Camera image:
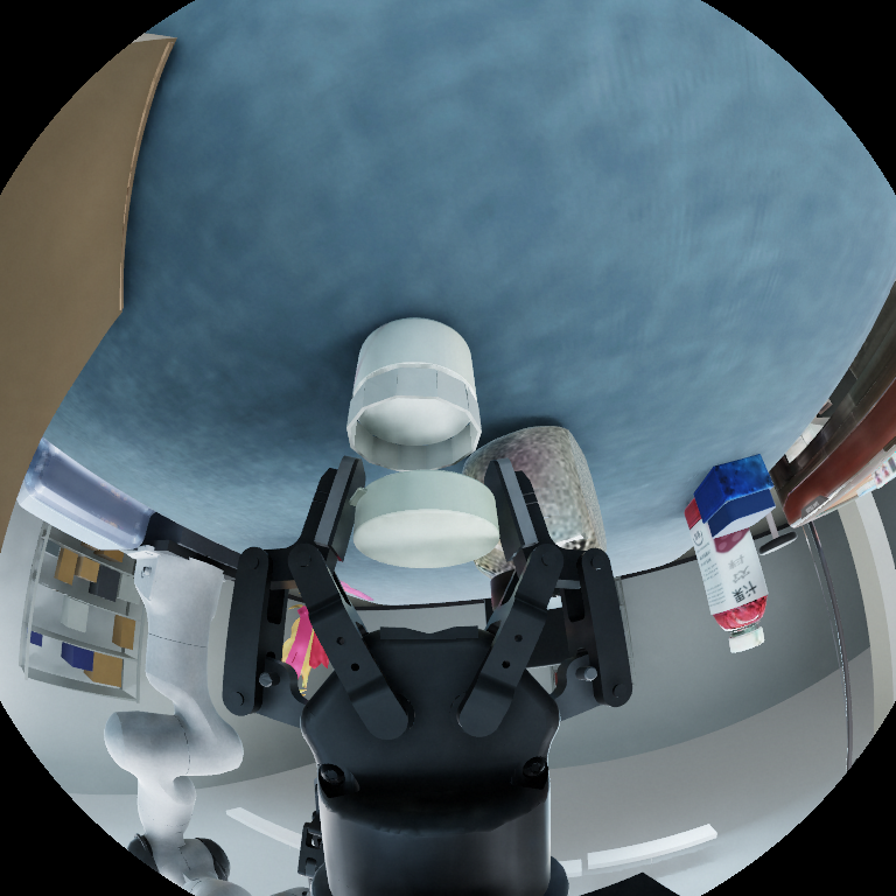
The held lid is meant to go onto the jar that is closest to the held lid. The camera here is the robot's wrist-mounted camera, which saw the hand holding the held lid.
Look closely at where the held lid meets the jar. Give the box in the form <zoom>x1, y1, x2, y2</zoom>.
<zoom>290, 310, 550, 570</zoom>
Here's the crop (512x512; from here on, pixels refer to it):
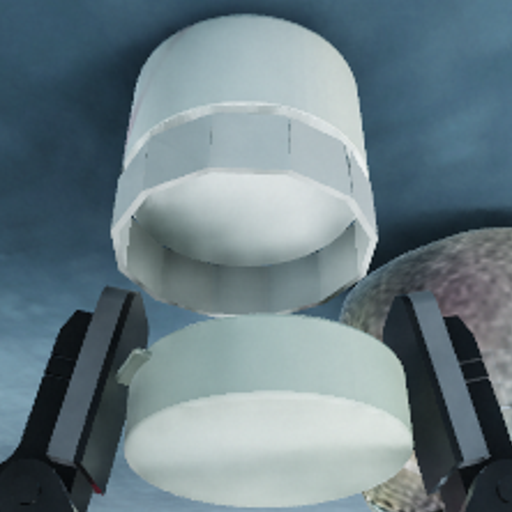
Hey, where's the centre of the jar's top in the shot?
[243, 254]
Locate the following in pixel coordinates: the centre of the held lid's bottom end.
[267, 388]
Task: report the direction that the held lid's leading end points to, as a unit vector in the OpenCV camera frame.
[-0.05, -0.79, 0.61]
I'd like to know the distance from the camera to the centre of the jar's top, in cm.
13.6 cm
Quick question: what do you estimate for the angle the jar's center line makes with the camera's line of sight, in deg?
56°
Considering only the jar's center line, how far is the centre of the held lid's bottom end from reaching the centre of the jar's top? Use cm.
2.2 cm
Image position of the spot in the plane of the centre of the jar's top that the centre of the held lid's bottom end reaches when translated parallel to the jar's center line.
[265, 292]
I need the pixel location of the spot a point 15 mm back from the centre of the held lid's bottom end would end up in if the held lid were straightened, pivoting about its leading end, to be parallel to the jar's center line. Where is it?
[268, 461]
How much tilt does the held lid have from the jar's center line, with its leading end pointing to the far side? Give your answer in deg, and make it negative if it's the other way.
5
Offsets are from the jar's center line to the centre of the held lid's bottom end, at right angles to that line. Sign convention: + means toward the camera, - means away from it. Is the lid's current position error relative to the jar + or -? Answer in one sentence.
The error is -.
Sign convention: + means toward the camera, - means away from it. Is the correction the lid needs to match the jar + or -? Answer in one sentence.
The correction is +.
